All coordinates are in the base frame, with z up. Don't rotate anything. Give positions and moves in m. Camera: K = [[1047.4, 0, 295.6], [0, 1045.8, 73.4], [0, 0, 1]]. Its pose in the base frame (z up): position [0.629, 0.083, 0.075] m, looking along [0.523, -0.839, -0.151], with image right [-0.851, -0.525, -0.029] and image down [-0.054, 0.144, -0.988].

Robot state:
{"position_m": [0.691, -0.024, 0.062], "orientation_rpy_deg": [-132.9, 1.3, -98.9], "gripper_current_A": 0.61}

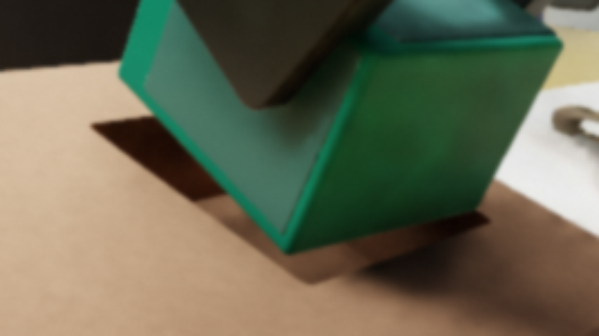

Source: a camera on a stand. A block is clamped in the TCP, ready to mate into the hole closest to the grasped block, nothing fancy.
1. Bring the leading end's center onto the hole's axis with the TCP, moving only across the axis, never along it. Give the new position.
[0.691, -0.025, 0.062]
